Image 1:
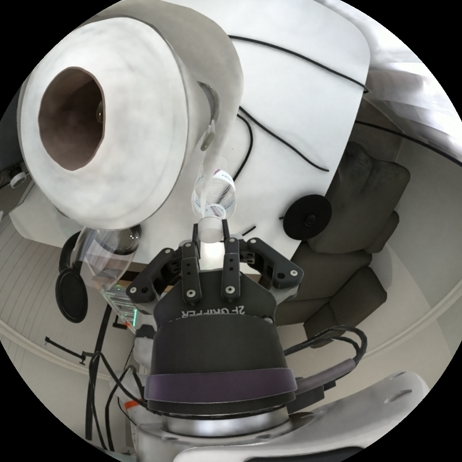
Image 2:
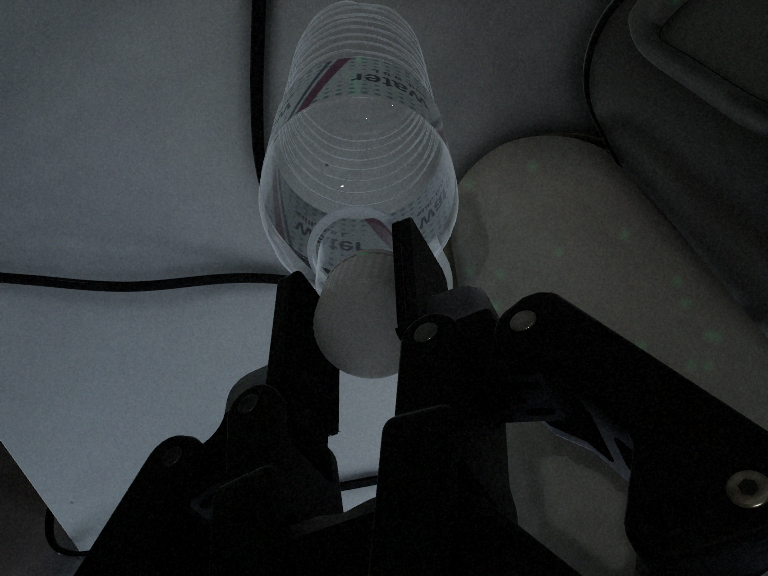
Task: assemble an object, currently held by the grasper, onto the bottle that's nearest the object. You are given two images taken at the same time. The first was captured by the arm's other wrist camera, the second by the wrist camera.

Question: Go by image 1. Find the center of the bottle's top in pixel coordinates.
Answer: (214, 222)
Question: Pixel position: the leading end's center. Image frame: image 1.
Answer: (210, 223)
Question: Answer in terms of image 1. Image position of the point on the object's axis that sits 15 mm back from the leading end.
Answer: (210, 234)
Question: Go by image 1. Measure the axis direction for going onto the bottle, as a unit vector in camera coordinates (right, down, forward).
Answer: [-0.08, -0.62, 0.78]
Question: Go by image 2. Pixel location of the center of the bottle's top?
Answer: (357, 285)
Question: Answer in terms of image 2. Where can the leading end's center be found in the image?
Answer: (376, 298)
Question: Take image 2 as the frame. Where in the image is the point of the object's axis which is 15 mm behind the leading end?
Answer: (370, 325)
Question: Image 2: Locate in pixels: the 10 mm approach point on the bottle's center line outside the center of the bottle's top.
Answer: (357, 307)
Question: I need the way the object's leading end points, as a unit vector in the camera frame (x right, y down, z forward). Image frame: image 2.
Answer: [0.09, -0.41, 0.91]
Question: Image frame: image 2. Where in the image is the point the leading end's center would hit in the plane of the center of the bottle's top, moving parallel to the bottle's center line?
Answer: (375, 285)
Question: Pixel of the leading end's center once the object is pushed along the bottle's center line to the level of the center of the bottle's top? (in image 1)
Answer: (210, 220)
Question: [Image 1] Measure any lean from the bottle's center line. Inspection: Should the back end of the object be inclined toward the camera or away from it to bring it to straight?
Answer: The back end should be inclined 11° toward the camera.
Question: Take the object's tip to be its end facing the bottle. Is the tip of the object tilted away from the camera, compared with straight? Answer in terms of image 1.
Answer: No
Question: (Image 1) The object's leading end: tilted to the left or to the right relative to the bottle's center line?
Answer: Left
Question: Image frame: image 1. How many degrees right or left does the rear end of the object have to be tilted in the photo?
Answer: 3° left.
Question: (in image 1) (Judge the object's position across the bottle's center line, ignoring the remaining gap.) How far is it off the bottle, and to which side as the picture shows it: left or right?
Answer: 4.5 mm to the left
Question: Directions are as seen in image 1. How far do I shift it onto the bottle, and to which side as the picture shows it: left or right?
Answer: 4.5 mm to the right
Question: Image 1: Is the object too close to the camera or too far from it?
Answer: Too close
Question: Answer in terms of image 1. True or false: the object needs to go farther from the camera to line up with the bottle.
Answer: True
